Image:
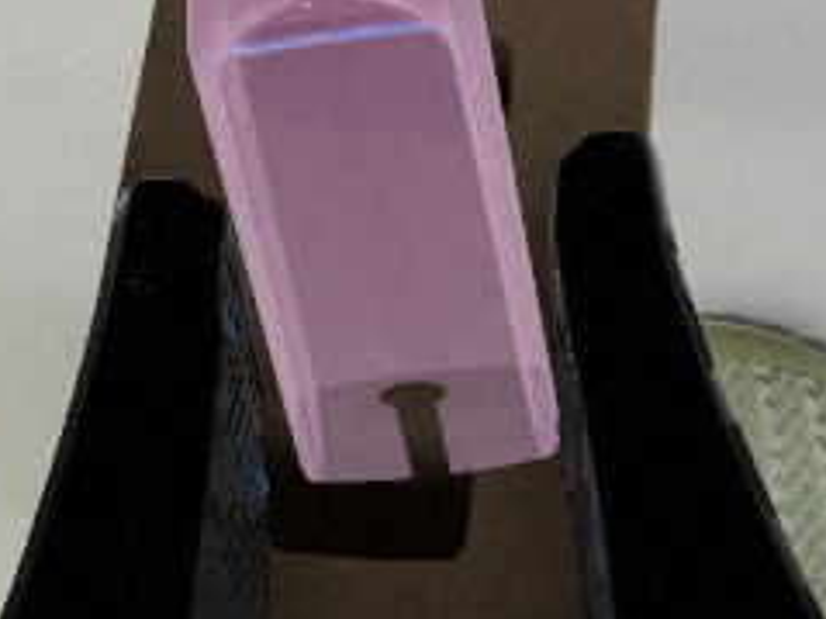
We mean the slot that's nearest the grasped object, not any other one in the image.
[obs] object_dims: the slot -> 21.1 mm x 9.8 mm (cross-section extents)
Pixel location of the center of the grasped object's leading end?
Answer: (426, 423)
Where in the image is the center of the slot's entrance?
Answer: (327, 488)
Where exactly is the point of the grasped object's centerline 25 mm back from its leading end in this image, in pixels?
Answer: (398, 298)
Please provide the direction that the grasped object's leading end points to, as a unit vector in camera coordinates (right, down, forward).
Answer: [0.10, 0.50, 0.86]
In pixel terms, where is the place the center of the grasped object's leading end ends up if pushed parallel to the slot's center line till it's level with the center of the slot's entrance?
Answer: (429, 436)
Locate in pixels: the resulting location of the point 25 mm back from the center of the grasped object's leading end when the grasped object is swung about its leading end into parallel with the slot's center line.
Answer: (400, 289)
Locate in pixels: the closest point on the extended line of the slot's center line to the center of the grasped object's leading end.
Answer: (323, 476)
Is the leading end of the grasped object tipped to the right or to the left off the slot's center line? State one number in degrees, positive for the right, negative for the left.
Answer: 0.6
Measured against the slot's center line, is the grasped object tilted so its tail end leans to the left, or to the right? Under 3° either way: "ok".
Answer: ok
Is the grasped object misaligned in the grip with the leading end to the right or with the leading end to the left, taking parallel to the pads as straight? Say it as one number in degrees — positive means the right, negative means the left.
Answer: 1.2
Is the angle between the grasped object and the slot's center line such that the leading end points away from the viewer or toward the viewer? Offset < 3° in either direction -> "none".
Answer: none
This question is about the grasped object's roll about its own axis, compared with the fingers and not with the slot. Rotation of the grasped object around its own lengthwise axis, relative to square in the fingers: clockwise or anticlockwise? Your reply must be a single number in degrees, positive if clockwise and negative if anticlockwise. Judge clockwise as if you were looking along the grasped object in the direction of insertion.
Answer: -2.6
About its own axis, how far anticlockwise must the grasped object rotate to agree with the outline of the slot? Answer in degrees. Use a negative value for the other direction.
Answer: -11.6
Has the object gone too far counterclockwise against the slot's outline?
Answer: Yes
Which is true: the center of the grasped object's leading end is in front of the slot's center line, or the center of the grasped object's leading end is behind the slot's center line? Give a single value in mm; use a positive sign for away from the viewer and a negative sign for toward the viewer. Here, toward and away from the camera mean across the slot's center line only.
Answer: 2
